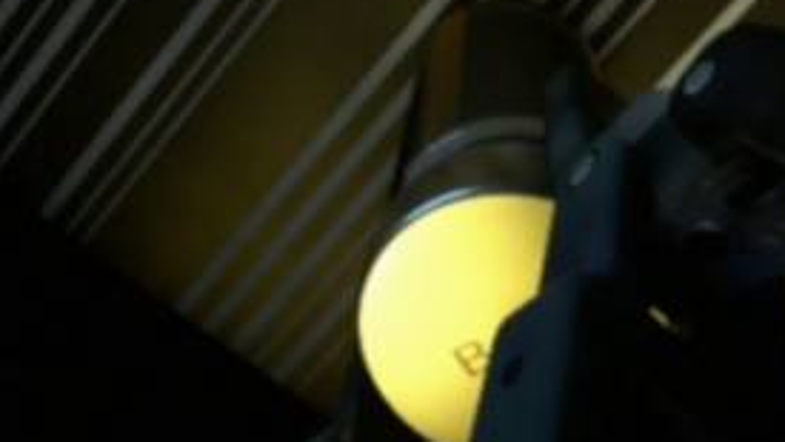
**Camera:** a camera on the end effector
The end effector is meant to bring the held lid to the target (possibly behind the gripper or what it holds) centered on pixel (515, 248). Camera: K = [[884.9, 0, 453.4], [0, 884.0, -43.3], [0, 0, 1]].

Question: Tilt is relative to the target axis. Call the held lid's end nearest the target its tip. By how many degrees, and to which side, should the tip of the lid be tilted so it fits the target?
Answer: 3° to the left
